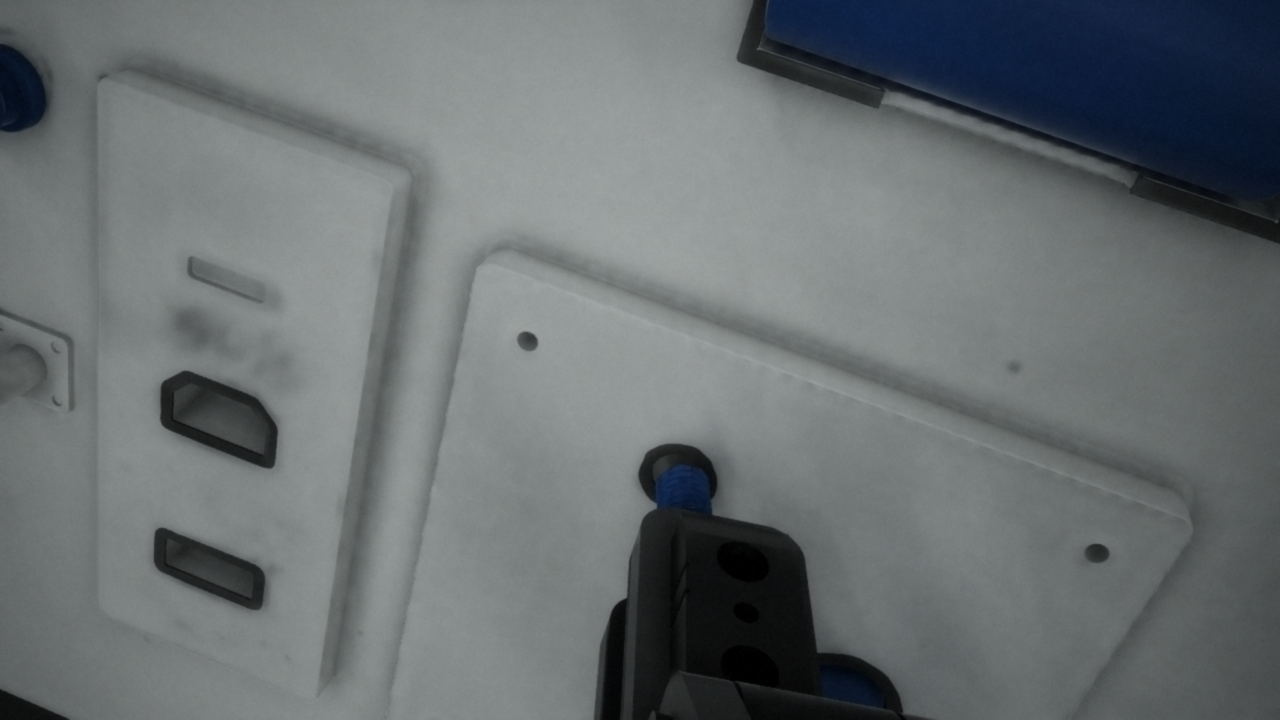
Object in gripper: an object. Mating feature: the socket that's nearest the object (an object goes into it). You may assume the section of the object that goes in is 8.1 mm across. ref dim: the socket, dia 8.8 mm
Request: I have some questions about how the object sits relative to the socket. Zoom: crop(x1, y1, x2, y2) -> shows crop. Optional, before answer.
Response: crop(630, 400, 760, 530)
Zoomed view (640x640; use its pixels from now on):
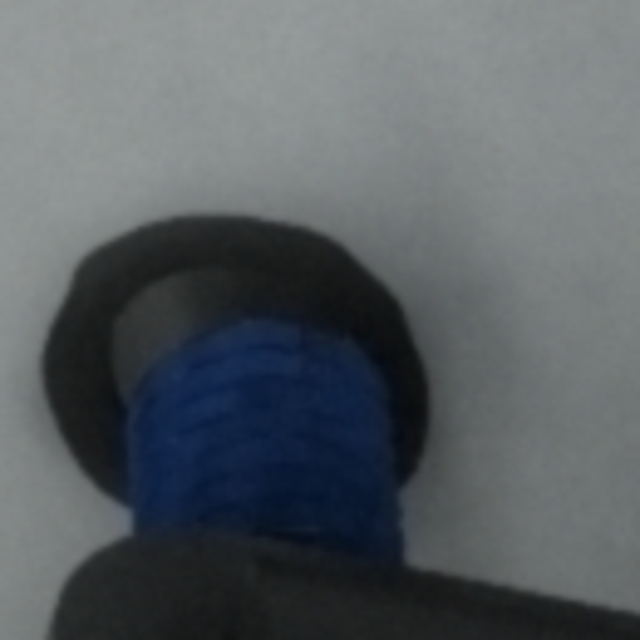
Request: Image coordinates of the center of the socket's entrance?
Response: [236, 385]
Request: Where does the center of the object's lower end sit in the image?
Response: [256, 408]
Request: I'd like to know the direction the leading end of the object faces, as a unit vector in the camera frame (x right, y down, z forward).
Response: [-0.03, -0.59, 0.81]
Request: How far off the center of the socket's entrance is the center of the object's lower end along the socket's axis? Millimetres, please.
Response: 4.8 mm
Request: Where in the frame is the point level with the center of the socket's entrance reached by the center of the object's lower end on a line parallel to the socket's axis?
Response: [290, 328]
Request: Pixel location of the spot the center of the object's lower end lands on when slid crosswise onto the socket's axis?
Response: [201, 466]
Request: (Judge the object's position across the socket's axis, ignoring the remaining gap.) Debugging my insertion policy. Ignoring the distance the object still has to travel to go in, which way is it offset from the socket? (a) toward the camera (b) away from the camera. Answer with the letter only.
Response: a
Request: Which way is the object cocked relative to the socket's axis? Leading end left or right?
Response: left
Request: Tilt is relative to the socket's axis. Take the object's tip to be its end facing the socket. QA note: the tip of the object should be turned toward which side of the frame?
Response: Right
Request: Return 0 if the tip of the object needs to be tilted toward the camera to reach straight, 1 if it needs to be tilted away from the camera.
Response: 1
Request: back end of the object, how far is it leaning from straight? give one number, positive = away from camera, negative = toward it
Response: +3°
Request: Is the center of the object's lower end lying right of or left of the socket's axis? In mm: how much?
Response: 0.9 mm right
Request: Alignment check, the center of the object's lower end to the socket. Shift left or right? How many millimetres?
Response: 0.9 mm left
